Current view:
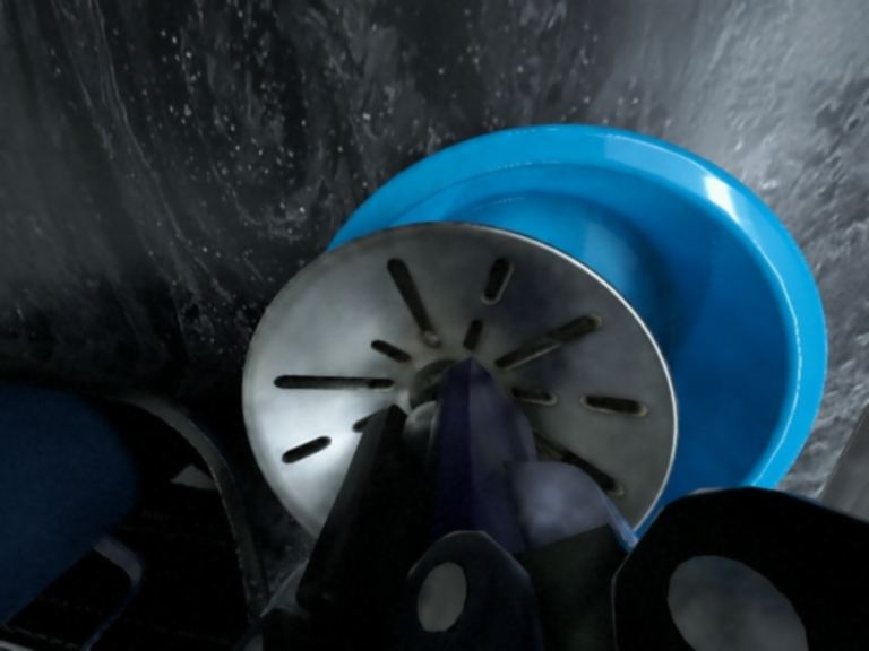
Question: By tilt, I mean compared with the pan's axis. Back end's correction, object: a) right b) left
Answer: b
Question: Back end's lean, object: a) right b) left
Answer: a
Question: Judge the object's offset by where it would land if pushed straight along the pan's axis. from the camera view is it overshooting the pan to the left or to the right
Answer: to the left
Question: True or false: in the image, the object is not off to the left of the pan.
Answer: False
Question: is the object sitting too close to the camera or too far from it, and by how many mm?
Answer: too close to the camera, 1.8 mm
